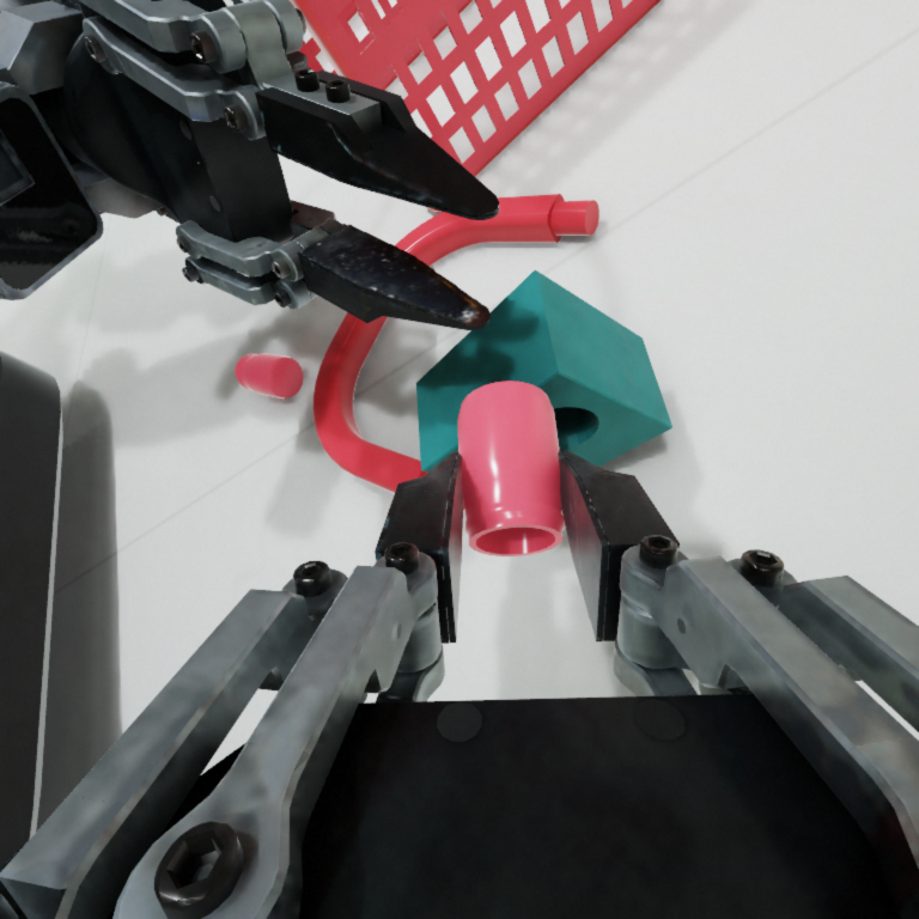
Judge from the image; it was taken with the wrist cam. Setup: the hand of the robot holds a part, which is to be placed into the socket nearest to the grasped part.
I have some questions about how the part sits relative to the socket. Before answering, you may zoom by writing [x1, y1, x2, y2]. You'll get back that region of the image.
[280, 270, 690, 680]
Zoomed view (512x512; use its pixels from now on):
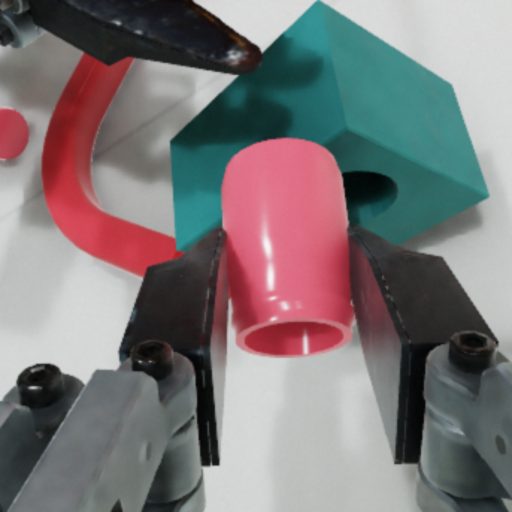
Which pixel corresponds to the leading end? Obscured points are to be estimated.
[280, 167]
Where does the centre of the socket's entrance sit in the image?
[343, 201]
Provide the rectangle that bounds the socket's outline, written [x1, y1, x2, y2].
[289, 171, 398, 228]
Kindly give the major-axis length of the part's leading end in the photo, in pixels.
112
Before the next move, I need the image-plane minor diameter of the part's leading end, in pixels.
64
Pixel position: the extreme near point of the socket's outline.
[340, 172]
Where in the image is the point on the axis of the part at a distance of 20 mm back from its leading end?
[286, 243]
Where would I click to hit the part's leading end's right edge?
[336, 159]
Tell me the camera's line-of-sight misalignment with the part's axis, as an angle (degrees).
55.0
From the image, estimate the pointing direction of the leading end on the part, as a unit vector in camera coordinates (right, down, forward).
[-0.02, -0.87, 0.48]
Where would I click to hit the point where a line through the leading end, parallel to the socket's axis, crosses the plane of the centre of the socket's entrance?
[279, 161]
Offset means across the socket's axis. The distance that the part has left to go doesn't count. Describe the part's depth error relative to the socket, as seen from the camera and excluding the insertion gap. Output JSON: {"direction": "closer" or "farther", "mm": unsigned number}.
{"direction": "closer", "mm": 24}
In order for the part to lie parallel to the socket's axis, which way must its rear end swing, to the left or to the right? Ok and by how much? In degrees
3.6° right
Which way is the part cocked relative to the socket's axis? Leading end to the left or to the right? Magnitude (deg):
3.6° right
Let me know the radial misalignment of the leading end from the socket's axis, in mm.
28
